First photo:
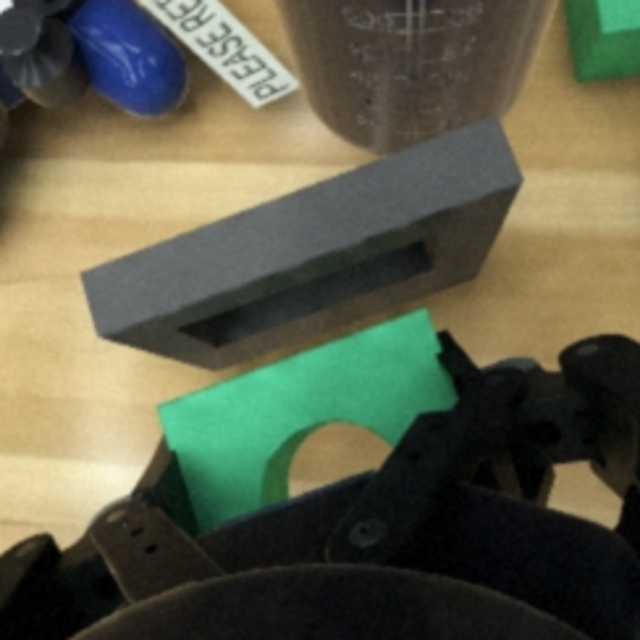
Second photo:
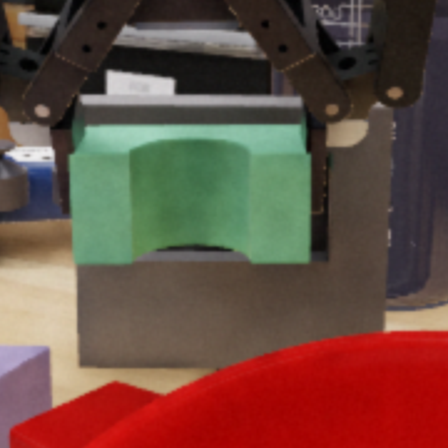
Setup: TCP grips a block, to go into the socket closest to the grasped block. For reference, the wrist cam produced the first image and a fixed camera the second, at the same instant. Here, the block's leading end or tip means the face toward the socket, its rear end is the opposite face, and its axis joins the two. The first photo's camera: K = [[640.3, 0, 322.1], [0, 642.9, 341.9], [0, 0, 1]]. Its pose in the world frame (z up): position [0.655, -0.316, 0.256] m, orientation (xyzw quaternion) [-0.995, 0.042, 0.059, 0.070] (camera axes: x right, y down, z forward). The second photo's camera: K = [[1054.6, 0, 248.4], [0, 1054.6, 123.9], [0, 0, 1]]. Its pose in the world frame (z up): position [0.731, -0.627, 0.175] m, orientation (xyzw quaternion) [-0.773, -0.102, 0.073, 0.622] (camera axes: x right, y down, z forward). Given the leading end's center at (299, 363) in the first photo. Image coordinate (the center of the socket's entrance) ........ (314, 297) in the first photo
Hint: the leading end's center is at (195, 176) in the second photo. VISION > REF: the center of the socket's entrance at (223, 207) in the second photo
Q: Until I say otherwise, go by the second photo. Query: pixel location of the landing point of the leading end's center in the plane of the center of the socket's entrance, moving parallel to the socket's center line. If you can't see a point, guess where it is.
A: (198, 162)
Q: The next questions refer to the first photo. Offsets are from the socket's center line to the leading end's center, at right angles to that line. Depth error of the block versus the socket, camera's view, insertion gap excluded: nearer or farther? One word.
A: nearer
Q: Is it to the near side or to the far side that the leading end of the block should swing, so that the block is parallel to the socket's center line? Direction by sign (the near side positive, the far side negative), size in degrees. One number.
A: -0.8
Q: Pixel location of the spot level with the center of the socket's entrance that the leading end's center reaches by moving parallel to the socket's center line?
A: (277, 295)
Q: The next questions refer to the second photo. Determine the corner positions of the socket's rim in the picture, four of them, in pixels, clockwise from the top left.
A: (114, 150), (332, 152), (329, 262), (116, 260)
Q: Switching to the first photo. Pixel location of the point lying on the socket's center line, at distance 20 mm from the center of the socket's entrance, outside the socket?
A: (335, 357)
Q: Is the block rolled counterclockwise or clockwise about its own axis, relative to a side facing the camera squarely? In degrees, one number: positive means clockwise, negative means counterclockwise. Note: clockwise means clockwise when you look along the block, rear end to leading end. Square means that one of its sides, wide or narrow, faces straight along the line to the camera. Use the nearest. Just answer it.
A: -7.7
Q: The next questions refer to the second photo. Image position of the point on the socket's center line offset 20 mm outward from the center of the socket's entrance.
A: (221, 224)
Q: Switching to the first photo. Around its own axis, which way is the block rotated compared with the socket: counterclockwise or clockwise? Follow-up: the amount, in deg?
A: Counterclockwise, 0.8°
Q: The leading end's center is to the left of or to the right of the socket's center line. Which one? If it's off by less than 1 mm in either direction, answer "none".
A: Left
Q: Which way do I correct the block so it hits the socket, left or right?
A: right
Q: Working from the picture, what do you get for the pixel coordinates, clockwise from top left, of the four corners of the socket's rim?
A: (174, 329), (438, 232), (432, 269), (217, 347)
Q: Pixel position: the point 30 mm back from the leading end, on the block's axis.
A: (335, 466)
